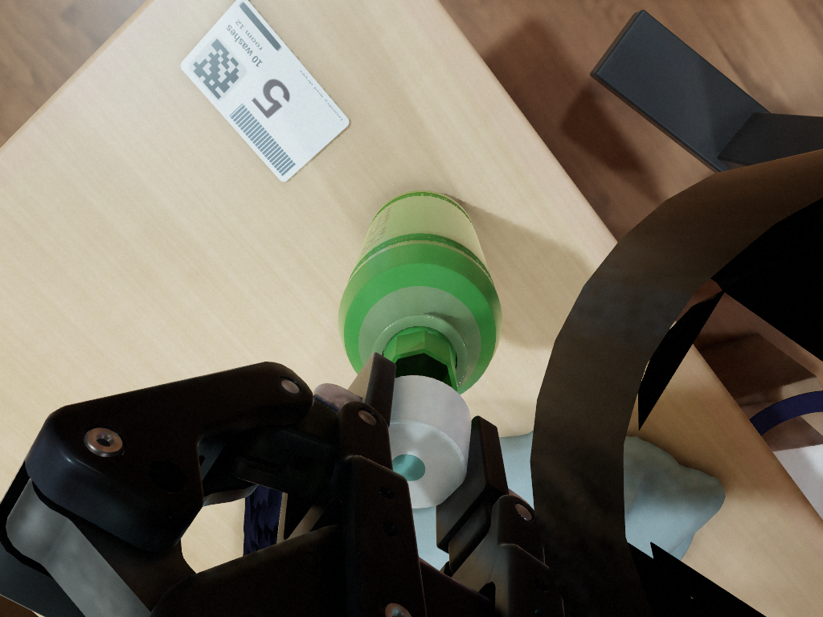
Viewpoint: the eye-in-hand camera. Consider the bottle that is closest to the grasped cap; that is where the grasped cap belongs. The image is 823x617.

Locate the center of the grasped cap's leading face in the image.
(418, 417)
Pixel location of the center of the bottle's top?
(418, 384)
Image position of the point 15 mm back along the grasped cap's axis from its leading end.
(411, 453)
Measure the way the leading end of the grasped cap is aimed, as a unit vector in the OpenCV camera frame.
[0.14, -0.49, 0.86]
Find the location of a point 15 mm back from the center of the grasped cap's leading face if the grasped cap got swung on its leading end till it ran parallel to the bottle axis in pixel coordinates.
(418, 444)
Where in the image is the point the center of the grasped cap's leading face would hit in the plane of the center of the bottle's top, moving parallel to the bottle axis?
(419, 383)
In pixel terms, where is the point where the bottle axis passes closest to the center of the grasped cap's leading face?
(418, 418)
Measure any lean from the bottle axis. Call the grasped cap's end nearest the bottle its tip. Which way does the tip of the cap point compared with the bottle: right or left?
Right
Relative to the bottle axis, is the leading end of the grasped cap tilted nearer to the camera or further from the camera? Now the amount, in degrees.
11.4 degrees nearer
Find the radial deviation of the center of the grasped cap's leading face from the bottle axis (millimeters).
0
